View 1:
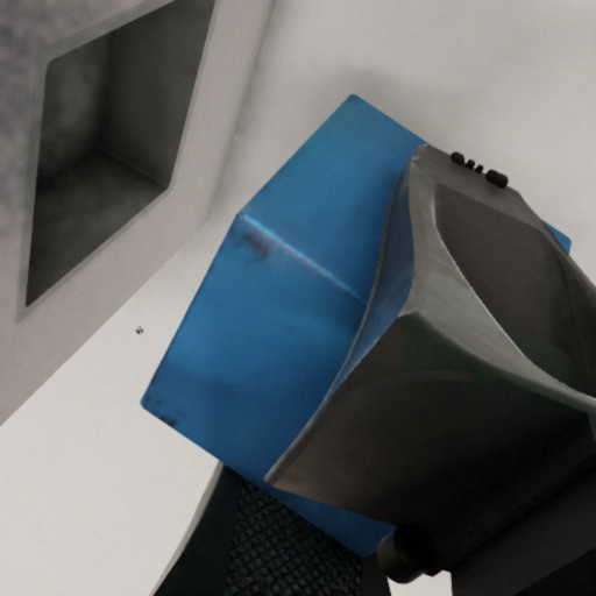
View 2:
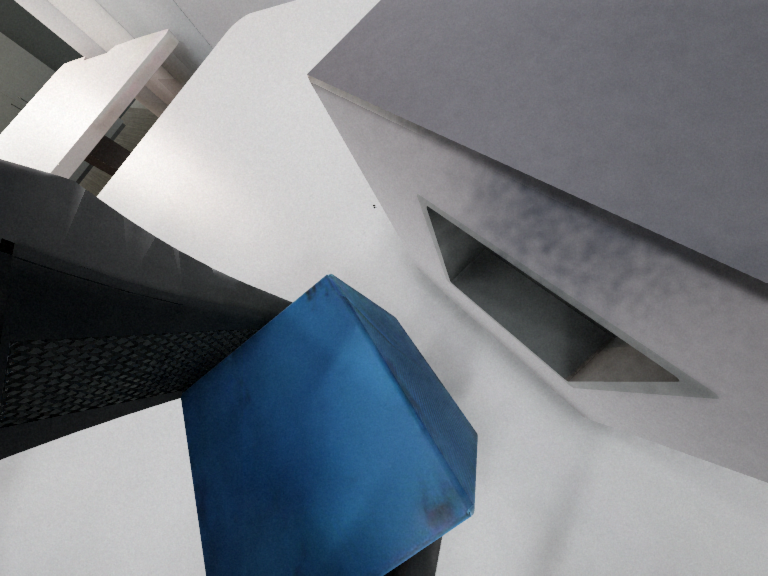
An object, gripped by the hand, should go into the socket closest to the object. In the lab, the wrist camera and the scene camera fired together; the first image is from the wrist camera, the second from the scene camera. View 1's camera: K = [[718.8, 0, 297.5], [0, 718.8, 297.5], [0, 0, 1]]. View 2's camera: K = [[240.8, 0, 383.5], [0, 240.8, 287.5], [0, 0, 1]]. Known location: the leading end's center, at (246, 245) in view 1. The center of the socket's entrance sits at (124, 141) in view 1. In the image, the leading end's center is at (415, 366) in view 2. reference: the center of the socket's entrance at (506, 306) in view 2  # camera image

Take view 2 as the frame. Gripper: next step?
Tilt the object's tail end 6° toward the bottom of the picture, pivoting on its leading end. Move the object 0.0051 m toward the bottom of the picture and 0.0029 m to the far side. Then slide it straight in.
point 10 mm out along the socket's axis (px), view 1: (170, 166)
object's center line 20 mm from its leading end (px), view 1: (336, 306)
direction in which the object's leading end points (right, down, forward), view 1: [-0.83, -0.56, 0.00]
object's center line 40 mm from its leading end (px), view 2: (307, 447)
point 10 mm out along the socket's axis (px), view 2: (480, 331)
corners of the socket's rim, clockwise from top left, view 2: (425, 204), (685, 382), (567, 381), (450, 282)
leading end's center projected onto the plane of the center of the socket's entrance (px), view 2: (494, 291)
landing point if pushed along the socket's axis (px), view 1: (109, 168)
